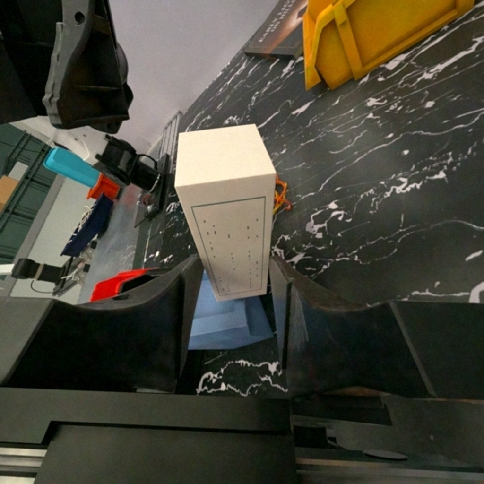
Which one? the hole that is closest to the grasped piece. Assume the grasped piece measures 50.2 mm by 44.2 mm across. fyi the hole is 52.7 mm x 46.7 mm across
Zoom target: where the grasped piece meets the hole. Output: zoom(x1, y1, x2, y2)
zoom(130, 90, 400, 360)
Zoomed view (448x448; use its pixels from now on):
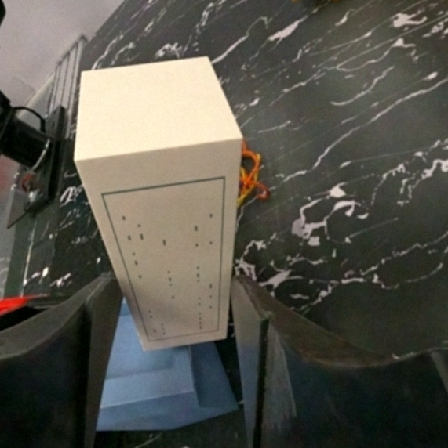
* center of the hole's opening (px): (130,335)
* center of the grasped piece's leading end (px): (178,304)
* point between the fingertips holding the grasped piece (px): (176,270)
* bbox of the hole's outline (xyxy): [86, 295, 173, 383]
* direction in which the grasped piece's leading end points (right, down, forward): [0.05, 0.62, 0.78]
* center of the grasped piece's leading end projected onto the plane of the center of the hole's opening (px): (182,319)
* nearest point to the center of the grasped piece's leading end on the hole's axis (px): (124,319)
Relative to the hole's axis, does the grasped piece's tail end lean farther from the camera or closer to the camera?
closer
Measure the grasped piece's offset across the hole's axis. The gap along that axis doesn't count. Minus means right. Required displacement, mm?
32 mm
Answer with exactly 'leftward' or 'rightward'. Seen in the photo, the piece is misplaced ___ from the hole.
rightward
